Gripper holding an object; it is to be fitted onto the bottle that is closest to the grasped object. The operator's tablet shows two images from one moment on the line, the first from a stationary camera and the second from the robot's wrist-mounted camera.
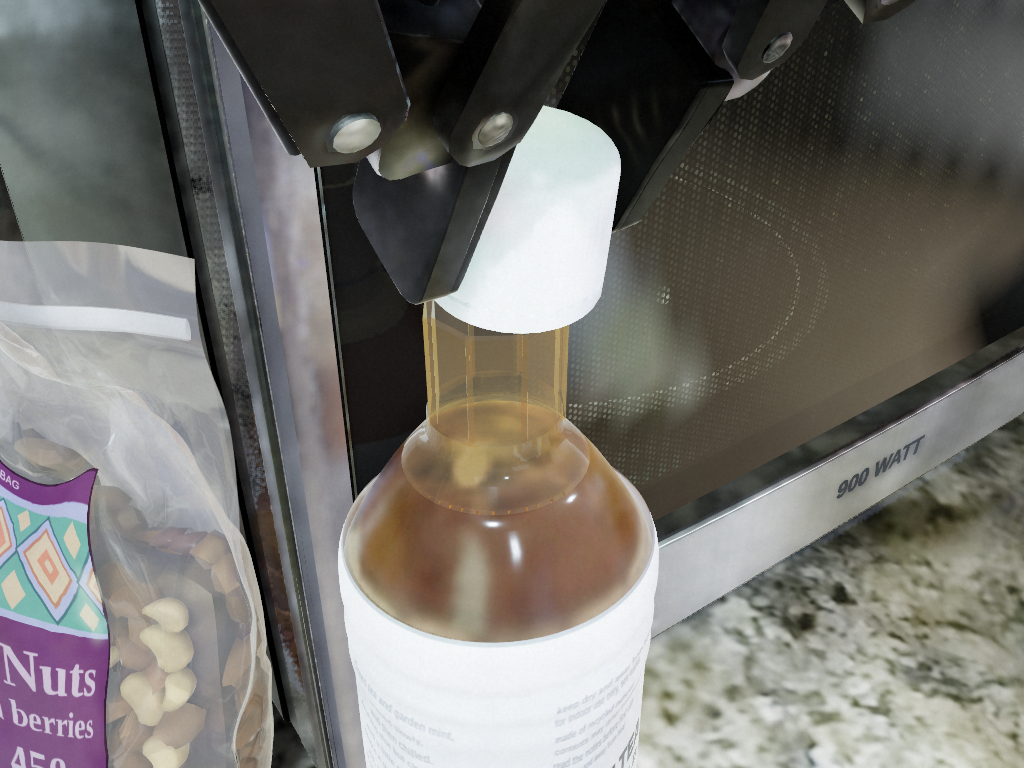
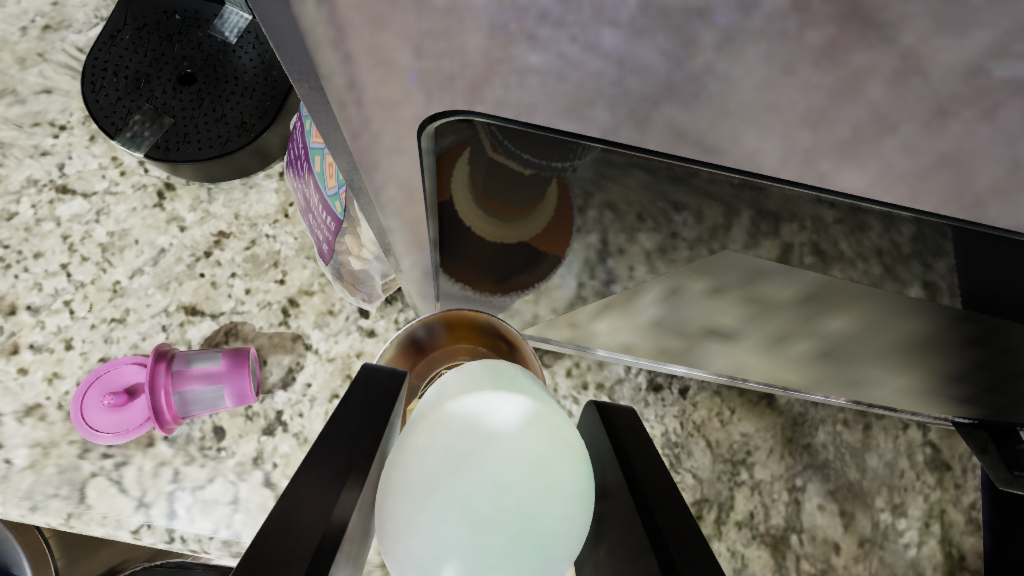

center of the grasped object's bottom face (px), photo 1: [513, 276]
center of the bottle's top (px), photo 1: [495, 302]
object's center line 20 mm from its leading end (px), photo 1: [521, 169]
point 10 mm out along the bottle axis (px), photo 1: [494, 248]
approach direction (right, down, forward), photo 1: [0.00, 0.82, 0.57]
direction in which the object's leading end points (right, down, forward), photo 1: [-0.06, 0.75, 0.66]
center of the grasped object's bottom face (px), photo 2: [485, 438]
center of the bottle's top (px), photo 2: [466, 430]
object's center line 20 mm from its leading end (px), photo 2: [493, 482]
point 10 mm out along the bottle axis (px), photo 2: [469, 440]
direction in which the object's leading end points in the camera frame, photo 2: [-0.13, 0.06, 0.99]
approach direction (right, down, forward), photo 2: [-0.17, 0.19, 0.97]
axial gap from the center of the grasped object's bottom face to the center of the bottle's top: 3.9 mm
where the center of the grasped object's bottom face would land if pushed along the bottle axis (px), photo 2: [483, 434]
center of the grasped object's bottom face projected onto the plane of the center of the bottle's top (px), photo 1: [513, 297]
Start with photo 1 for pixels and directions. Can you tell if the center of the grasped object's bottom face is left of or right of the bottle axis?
right
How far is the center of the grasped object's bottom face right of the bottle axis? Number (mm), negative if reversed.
3.1
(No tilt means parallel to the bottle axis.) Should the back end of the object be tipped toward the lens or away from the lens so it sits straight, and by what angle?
Away from the lens, 7°
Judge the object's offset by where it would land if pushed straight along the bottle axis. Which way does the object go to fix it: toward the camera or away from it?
Toward the camera, 1.8 mm.
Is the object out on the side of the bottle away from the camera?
Yes
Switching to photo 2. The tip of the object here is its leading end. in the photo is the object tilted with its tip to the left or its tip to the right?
right
